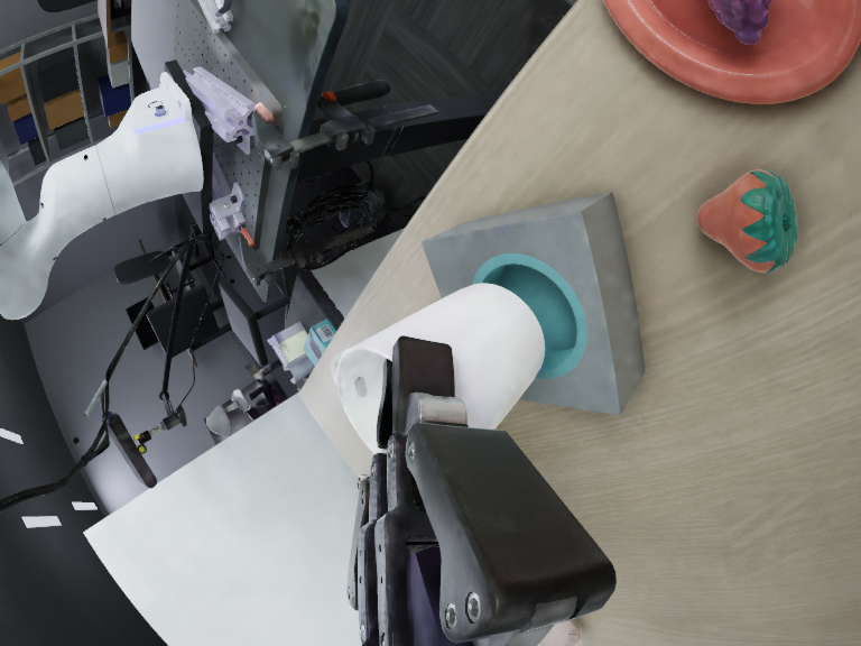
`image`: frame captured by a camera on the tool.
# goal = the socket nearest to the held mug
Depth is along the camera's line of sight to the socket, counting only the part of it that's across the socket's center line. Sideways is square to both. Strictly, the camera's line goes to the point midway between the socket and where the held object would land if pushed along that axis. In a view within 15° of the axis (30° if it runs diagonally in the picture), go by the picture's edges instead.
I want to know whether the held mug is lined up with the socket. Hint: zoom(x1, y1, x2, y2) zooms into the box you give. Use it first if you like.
zoom(430, 150, 670, 390)
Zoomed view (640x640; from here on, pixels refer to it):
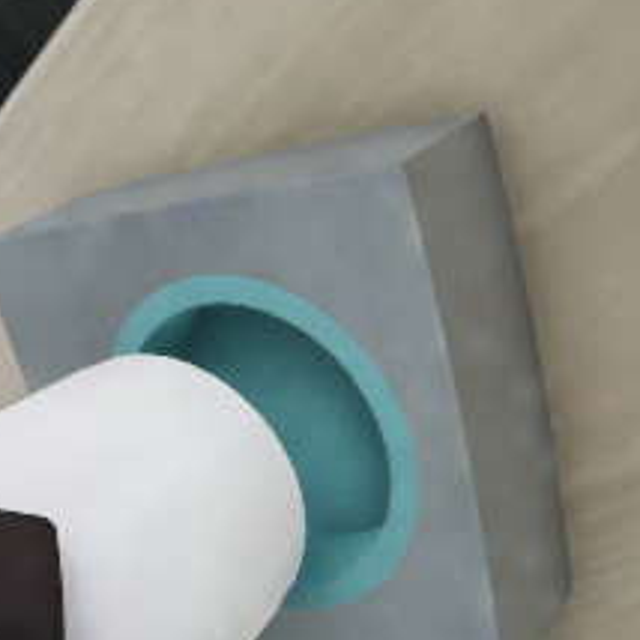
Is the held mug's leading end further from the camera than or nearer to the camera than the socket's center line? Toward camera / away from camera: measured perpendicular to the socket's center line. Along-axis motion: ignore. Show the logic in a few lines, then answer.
Leading end at [171, 497], socket at [250, 453]
Gap along the axis ≈ 19.0 mm
Pushed straight in, it lands at [219, 456]
Its miss has a component of 25.9 px further from the camera
Scale that way ≈ 3.24 px/mm
Offset = 25.9 / 3.24 = 8.0 mm
Answer: further
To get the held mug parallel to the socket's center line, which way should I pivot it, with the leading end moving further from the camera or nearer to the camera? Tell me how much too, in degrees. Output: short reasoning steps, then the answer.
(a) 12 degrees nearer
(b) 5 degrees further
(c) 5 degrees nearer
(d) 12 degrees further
If it were straight, the held mug would be seen about 48° from end-on
It's seen about 43° from end-on
Its back end leans 48 - 43 = 5° nearer to the camera, so its leading end points further from the camera
Answer: c
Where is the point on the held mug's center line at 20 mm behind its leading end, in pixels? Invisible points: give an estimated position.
[118, 542]
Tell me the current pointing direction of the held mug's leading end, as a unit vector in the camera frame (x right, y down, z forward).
[0.63, -0.43, 0.65]
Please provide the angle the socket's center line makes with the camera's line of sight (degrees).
44
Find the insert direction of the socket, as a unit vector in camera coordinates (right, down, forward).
[0.68, -0.45, 0.58]
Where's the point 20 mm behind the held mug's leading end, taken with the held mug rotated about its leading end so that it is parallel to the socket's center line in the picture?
[113, 544]
